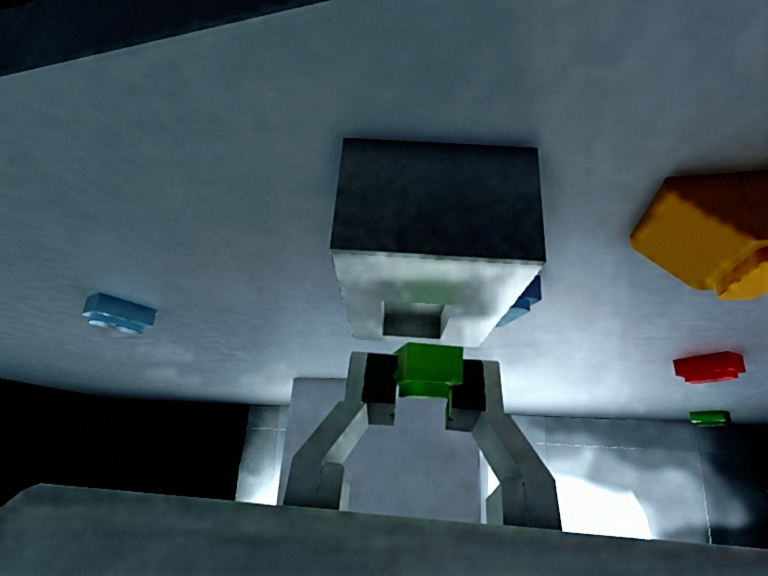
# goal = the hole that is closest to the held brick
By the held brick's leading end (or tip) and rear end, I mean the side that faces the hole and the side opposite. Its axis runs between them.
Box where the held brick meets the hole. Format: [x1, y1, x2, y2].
[350, 270, 510, 430]
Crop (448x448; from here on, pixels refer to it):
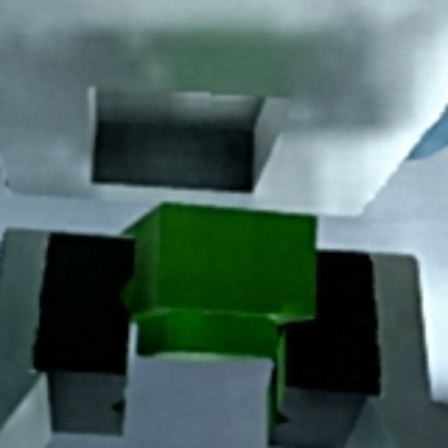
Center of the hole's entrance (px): (180, 146)
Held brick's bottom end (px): (205, 227)
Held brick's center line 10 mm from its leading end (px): (201, 318)
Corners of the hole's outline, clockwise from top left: (88, 86), (295, 99), (252, 194), (90, 183)
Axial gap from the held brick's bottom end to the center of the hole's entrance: 8.8 mm
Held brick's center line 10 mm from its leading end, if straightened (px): (202, 317)
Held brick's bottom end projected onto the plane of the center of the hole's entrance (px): (207, 151)
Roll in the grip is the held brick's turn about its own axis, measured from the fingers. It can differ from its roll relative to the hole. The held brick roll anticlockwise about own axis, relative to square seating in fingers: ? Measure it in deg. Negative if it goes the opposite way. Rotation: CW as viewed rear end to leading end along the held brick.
-10
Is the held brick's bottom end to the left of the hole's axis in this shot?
No
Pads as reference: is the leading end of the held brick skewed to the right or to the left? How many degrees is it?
Left, 1°
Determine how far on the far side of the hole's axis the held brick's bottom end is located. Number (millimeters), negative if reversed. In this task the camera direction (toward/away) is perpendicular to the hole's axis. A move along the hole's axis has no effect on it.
1.5
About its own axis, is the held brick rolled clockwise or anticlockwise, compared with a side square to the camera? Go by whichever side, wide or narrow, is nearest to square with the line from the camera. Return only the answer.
Clockwise
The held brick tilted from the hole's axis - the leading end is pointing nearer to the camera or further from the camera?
Nearer
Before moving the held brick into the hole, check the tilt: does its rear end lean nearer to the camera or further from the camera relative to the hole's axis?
Further
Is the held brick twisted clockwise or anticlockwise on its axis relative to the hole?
Clockwise
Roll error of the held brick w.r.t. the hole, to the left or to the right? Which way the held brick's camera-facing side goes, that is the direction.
Right
